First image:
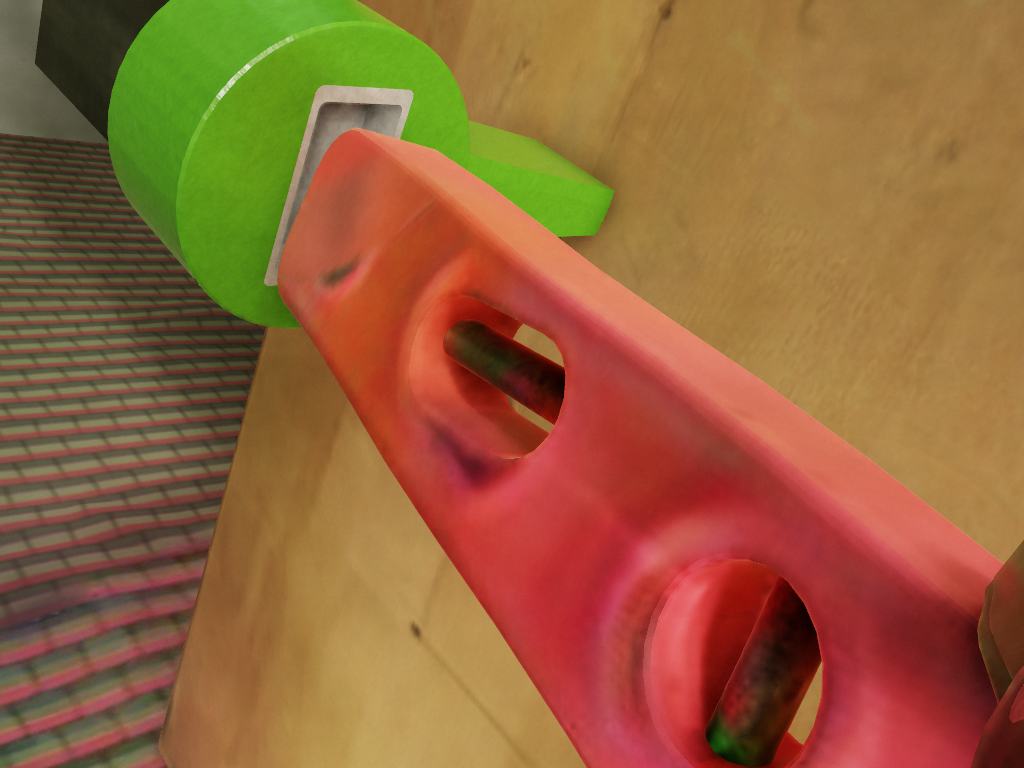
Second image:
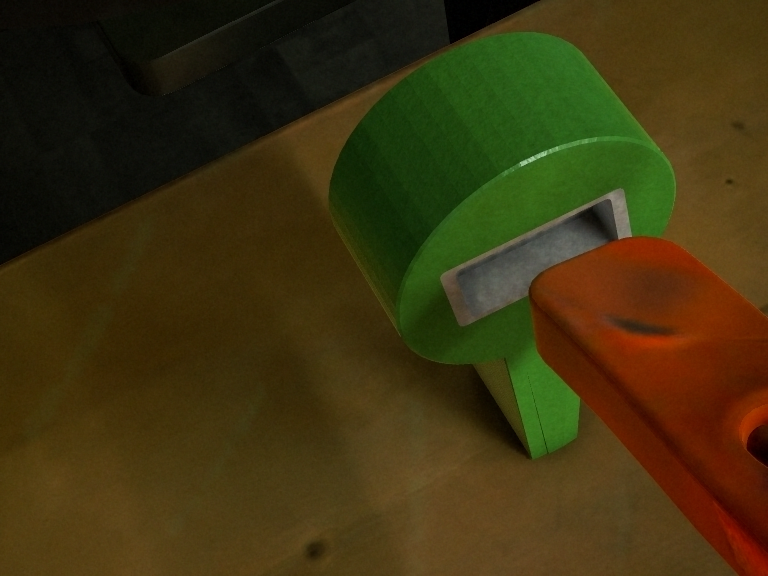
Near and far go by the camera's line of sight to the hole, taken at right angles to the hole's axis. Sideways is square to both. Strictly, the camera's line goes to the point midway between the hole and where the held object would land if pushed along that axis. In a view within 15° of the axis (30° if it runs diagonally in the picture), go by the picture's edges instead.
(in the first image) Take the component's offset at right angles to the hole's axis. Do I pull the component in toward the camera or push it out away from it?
Push it out away from the camera, 10 mm.
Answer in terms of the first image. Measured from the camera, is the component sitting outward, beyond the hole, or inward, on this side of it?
Inward
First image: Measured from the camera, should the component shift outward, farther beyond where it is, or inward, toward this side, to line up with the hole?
Outward
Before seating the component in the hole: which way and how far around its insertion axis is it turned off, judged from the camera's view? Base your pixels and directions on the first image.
clockwise 10°
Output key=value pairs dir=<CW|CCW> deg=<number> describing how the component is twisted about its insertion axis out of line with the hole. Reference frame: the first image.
dir=CW deg=10
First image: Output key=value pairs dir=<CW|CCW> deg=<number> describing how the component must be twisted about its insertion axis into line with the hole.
dir=CCW deg=10
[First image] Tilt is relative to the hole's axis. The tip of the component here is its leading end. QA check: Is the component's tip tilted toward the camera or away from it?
The tip is tilted 13° away from the camera.
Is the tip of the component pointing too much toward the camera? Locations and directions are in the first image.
No
